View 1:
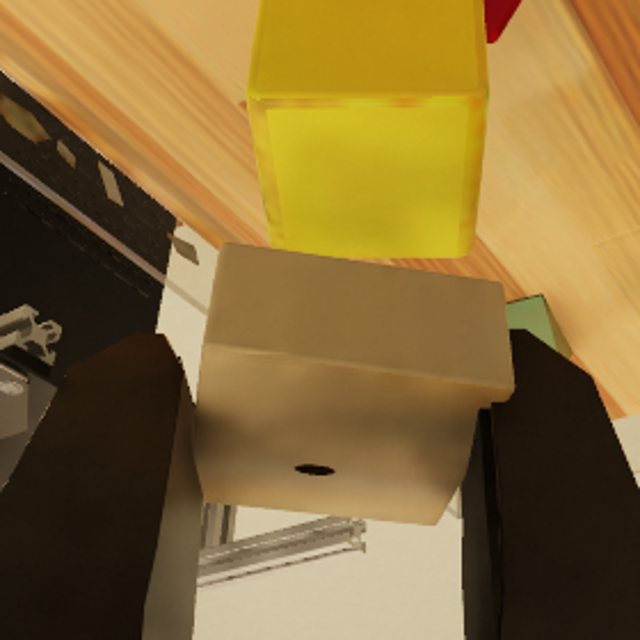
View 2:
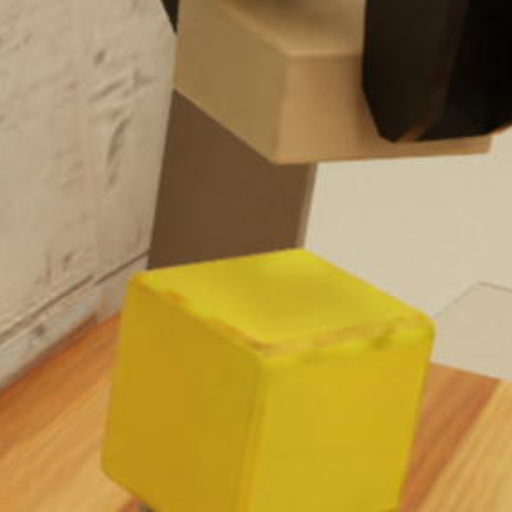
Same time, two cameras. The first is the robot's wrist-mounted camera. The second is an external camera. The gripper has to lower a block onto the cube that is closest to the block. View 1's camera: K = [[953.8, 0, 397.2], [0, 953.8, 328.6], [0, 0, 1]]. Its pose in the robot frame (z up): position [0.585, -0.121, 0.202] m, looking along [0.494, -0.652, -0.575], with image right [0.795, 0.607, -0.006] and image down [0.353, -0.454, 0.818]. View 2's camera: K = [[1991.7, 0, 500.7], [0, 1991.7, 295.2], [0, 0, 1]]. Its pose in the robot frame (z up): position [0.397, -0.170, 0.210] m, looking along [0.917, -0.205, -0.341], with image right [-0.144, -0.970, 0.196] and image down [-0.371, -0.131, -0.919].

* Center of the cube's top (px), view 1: (369, 190)
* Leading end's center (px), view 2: (328, 121)
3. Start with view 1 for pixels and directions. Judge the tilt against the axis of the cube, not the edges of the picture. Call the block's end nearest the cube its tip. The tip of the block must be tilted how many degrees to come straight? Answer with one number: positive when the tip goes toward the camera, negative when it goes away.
+3°
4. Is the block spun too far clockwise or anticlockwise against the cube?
clockwise
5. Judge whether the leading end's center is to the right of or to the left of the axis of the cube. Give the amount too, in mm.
Left, 3 mm
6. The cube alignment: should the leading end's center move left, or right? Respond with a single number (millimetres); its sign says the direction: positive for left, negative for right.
-3
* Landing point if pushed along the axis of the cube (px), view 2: (297, 300)
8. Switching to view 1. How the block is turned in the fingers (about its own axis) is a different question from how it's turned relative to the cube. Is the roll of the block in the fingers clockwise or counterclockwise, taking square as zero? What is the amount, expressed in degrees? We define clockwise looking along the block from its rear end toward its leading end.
Clockwise, 11°
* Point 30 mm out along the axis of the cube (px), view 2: (324, 67)
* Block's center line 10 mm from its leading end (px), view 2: (338, 42)
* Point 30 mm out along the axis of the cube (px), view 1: (363, 391)
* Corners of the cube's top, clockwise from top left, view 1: (246, 101), (488, 104), (469, 264), (271, 262)
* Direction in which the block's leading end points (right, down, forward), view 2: [-0.15, 0.92, 0.37]
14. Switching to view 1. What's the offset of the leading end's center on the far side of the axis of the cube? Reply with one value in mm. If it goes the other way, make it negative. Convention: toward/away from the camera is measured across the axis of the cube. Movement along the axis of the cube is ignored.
0
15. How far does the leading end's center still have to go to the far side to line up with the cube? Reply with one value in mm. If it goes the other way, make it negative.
0
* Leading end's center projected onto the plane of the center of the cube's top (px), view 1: (348, 188)
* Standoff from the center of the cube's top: 24 mm
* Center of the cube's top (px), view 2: (286, 291)
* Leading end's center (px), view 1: (340, 344)
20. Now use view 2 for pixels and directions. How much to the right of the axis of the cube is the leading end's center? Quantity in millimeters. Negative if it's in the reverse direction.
2
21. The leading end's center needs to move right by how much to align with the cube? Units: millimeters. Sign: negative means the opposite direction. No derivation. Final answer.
-2
